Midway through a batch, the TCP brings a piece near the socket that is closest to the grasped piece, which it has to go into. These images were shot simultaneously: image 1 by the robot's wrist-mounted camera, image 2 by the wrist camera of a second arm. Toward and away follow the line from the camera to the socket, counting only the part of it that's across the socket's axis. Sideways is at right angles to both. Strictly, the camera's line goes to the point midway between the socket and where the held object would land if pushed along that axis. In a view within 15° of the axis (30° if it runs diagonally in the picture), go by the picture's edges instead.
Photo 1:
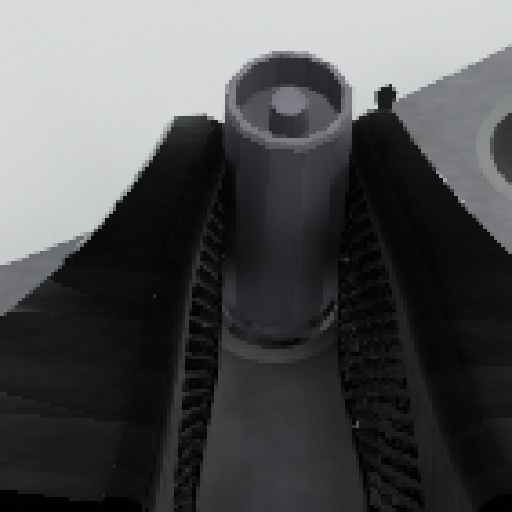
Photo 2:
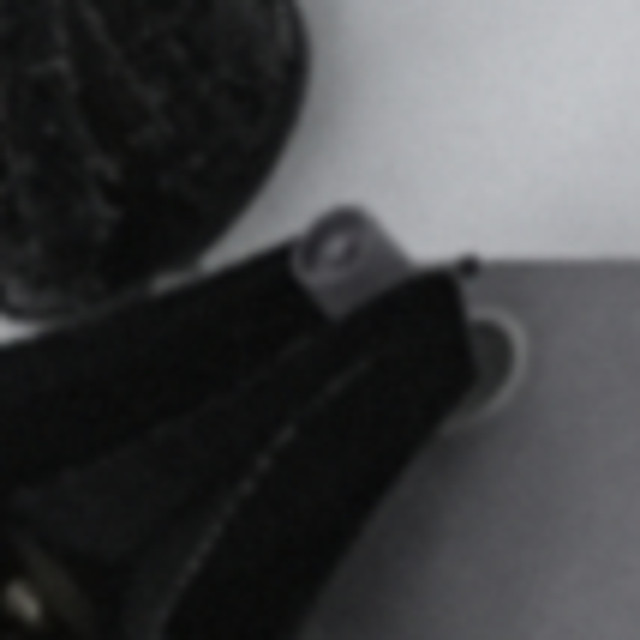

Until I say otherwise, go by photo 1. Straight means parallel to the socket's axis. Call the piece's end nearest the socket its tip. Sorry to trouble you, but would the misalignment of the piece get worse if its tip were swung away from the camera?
No

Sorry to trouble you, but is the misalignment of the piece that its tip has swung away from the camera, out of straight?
No

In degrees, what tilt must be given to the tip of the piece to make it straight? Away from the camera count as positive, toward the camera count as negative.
+2°

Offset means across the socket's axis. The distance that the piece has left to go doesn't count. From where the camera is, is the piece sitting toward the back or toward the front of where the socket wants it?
front

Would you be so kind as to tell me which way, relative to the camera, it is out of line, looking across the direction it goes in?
Toward the camera
